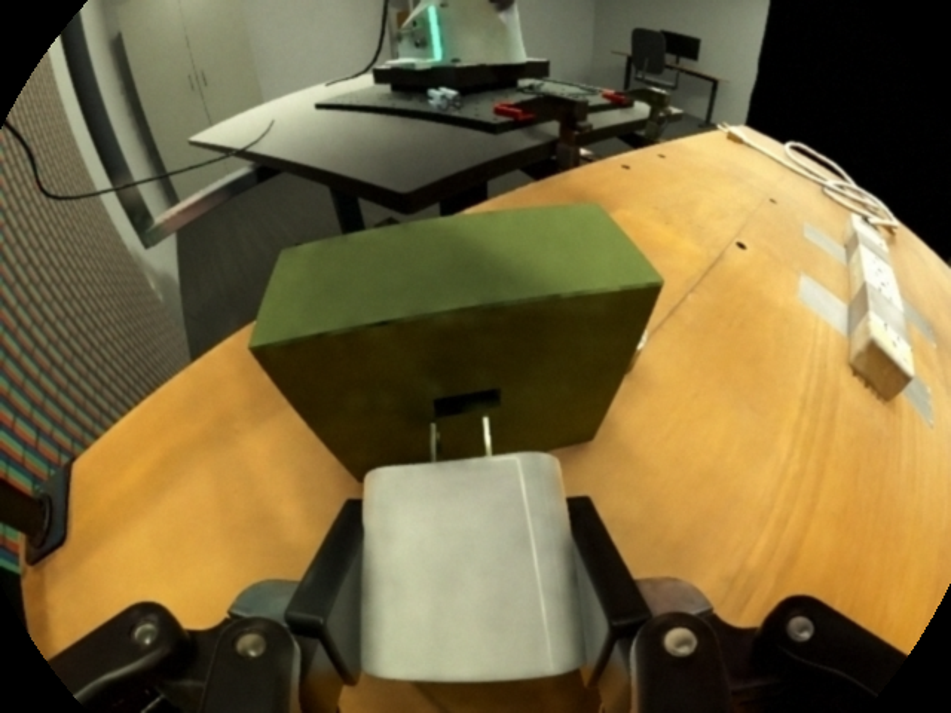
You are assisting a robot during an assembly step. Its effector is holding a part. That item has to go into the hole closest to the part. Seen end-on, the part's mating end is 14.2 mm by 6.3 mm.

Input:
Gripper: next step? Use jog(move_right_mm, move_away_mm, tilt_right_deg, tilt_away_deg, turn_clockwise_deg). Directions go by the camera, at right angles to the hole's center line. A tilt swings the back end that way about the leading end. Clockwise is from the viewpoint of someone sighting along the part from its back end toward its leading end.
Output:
jog(2.1, -4.3, 7, 0, 6)
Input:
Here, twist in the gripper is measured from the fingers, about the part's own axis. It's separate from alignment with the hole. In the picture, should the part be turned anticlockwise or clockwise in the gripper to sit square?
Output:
clockwise
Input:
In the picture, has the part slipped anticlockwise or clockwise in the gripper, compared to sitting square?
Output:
anticlockwise
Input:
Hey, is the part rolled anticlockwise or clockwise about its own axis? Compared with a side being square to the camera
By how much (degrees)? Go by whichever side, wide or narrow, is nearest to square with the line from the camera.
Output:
Anticlockwise, 9°
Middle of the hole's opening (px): [466, 403]
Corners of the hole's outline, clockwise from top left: [430, 399], [500, 387], [500, 406], [435, 418]
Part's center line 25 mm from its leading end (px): [466, 519]
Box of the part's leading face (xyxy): [429, 409, 491, 428]
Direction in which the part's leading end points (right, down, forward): [-0.06, -0.78, 0.62]
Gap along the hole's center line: 1.6 mm
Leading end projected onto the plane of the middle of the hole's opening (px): [459, 414]
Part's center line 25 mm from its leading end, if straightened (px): [479, 517]
